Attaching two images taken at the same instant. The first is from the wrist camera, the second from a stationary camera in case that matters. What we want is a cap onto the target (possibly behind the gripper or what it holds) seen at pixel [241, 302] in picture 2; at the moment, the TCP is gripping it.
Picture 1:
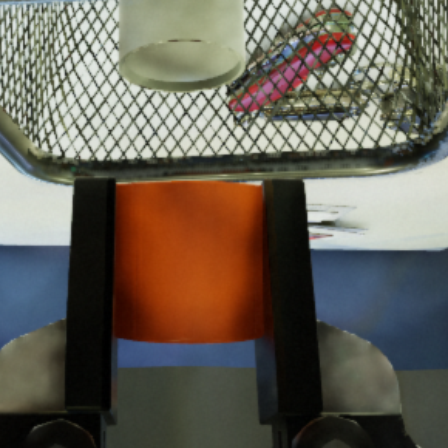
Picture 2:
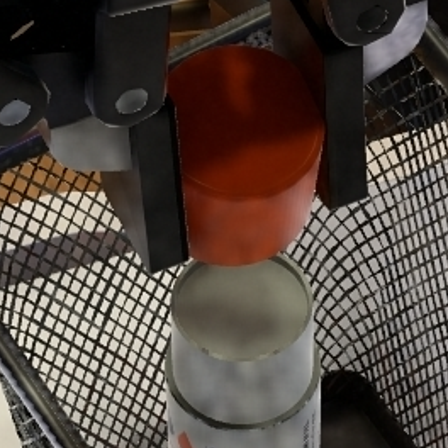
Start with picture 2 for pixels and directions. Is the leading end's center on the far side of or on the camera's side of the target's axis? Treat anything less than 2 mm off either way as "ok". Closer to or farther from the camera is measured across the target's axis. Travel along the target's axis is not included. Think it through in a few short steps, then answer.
Picture 2: leading end at [228, 189], target at [241, 302]
Picture 1: leading end at [186, 187], target at [181, 68]
Let g be the gap along the axis, d the offset away from picture 2's camera, and s the offset to the right in picture 2
s ≈ -1.8 mm
In picture 2 it looks 18.2 mm out along the axis: 0.57 g + 0.83 d = 18.2
In picture 1 it looks 20.4 mm out along the axis: 0.91 g - 0.37 d + 0.18 s = 20.4
Solving: g = 24.8 mm, d = 4.9 mm
Answer: Far side

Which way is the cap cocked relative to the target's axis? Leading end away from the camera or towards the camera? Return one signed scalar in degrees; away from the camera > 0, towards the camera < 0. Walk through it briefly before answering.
Leading end at [228, 189]
20 mm back along its center line: [236, 134]
If it were straight, that would be at [227, 113]
The difference has a component of 19.2 px towards the camera
At about 5.09 px/mm, that's 19.2 / 5.09 = 3.8 mm
Its back end leans asin(3.8 / 20) = 11° that way, so its leading end points away from the camera
Answer: 11
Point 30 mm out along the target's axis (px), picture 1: [184, 223]
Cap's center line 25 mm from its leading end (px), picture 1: [186, 333]
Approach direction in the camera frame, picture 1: [-0.01, -0.96, 0.28]
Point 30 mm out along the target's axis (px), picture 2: [239, 195]
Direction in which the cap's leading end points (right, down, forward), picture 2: [-0.05, 0.38, 0.92]
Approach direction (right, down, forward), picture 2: [0.02, 0.54, 0.84]
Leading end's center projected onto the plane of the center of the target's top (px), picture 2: [230, 277]
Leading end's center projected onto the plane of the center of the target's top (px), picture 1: [184, 55]

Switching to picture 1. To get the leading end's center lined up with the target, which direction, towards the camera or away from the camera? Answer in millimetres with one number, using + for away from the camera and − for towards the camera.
5.3

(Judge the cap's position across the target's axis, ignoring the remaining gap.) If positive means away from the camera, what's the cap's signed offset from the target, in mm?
-5.3 mm
